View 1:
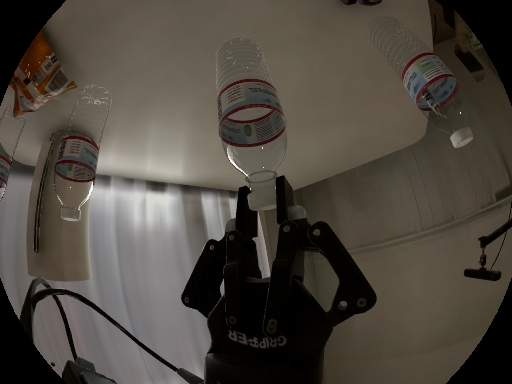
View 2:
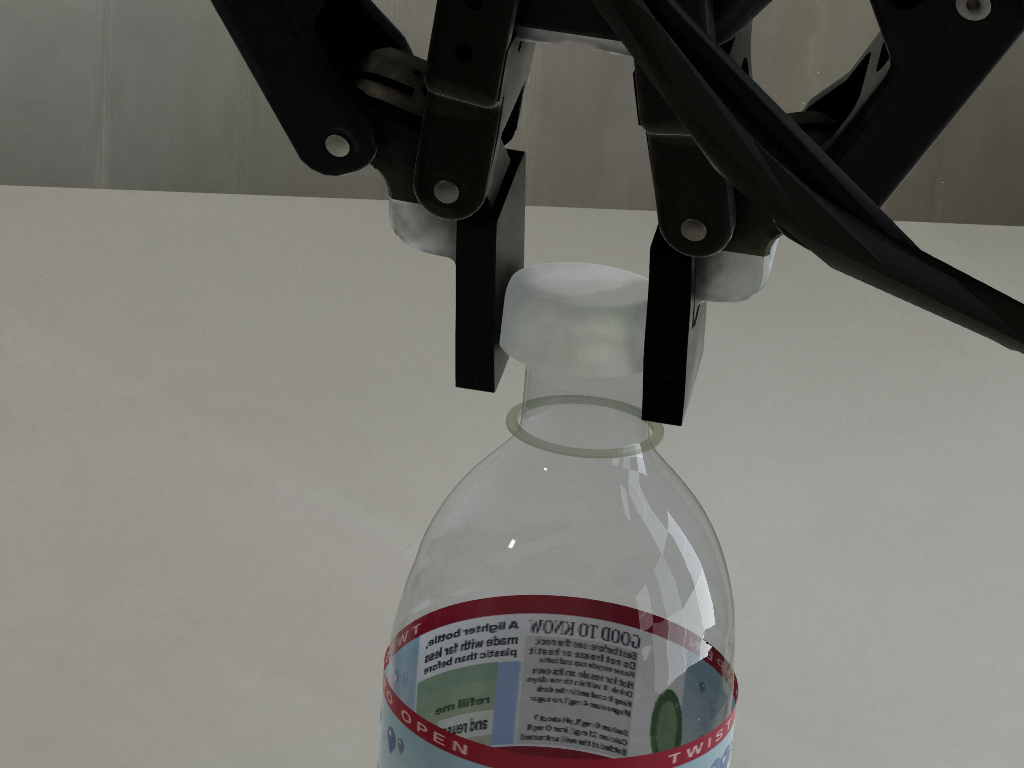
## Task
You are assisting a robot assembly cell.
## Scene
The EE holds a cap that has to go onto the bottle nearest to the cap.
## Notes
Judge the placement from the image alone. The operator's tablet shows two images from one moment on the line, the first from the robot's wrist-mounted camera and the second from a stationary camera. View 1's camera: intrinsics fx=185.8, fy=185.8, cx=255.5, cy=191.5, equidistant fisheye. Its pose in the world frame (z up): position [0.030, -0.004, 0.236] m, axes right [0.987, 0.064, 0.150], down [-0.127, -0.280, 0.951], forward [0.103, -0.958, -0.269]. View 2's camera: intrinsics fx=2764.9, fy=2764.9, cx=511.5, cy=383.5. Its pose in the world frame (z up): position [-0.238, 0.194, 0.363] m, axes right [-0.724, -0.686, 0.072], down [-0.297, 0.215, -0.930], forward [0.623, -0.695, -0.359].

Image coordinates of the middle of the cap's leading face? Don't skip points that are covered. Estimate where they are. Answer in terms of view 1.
[264, 193]
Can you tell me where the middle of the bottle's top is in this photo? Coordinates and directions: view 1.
[263, 189]
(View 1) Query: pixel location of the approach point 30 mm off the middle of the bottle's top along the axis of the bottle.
[269, 225]
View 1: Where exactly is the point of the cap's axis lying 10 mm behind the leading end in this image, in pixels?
[266, 205]
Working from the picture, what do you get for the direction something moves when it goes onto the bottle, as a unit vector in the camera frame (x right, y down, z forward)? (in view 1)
[-0.15, -0.95, 0.27]
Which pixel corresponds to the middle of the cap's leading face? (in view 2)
[579, 348]
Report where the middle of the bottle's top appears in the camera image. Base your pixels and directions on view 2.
[589, 370]
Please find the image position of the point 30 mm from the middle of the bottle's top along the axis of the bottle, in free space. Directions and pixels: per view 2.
[604, 205]
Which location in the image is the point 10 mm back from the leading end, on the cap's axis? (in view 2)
[585, 294]
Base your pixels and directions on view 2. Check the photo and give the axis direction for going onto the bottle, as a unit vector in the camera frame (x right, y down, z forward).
[-0.07, 0.93, 0.36]
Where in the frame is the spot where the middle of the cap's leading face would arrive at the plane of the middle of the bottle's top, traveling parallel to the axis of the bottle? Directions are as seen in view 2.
[577, 373]
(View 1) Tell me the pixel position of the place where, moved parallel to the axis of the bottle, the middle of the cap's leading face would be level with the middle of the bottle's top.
[263, 187]
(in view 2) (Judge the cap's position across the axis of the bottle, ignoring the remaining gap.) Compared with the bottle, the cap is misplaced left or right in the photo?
Left
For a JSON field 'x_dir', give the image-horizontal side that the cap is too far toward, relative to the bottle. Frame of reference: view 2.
left
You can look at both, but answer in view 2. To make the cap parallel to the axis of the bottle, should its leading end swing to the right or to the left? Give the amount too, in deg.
Right, 1 degree
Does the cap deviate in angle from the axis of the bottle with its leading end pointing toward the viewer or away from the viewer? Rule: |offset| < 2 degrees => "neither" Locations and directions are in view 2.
neither
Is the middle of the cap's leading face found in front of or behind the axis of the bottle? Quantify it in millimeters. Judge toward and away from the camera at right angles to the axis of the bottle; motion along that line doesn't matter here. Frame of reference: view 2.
In front, 2.4 mm
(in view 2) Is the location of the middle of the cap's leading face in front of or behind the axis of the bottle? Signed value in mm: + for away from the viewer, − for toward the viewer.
-2.4
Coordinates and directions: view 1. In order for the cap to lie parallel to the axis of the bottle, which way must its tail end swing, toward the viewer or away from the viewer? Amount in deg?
Toward, 1 degree
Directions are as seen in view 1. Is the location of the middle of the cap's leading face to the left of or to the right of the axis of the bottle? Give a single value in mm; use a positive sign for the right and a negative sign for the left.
0.5
